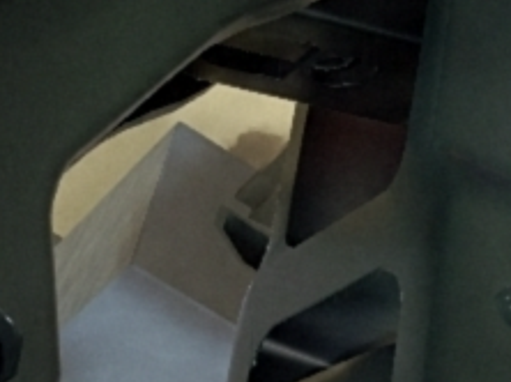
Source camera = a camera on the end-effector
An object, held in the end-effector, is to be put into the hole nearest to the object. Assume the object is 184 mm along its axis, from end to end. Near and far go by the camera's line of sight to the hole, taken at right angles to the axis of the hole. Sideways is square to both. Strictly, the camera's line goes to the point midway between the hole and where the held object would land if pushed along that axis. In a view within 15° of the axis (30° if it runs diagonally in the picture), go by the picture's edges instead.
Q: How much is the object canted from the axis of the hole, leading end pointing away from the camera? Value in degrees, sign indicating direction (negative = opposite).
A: 9
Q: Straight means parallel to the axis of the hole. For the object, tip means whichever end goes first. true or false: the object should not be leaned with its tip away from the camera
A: true
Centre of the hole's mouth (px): (263, 254)
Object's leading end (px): (258, 215)
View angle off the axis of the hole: 47 degrees
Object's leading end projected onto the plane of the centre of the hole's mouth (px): (249, 223)
